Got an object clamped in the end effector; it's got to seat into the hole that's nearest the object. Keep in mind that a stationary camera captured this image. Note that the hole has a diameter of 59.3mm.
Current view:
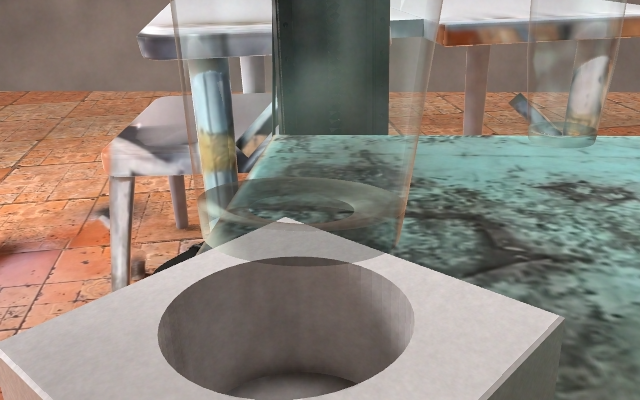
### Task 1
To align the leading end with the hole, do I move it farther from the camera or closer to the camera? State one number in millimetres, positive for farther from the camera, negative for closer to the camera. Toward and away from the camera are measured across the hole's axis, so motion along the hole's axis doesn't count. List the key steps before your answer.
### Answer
Leading end at (301,231), hole at (287,314)
Gap along the axis ≈ 19.1 mm
Pushed straight in, it lands at (304,303)
Its miss has a component of 10.1 px farther from the camera
Scale that way ≈ 2.25 px/mm
Offset = 10.1 / 2.25 = 4.5 mm
=> -4.5
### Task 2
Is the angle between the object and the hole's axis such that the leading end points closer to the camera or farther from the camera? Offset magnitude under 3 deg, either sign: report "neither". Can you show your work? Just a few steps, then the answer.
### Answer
Leading end at (301,231)
30 mm back along its center line: (305,100)
If it were straight, that would be at (295,103)
The difference has a component of 3.7 px farther from the camera
At about 1.05 px/mm, that's 3.7 / 1.05 = 3.5 mm
Its back end leans asin(3.5 / 30) = 7° that way, so its leading end points closer to the camera
=> closer
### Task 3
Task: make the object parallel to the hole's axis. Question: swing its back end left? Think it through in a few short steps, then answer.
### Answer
Leading end at (301,231)
30 mm back along its center line: (305,100)
If it were straight, that would be at (295,103)
The difference has a component of 10.0 px right
At about 4.65 px/mm, that's 10.0 / 4.65 = 2.2 mm
Its back end leans asin(2.2 / 30) = 4° that way, so its leading end points left
=> yes
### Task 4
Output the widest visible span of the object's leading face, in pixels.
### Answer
199
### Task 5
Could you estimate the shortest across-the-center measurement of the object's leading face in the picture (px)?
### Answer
63
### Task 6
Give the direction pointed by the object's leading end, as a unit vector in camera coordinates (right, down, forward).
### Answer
[-0.04, 0.96, 0.26]
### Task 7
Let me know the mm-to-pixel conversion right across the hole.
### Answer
4.3
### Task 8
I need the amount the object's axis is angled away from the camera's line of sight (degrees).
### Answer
72
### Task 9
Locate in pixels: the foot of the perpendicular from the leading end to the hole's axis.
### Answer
(283,241)
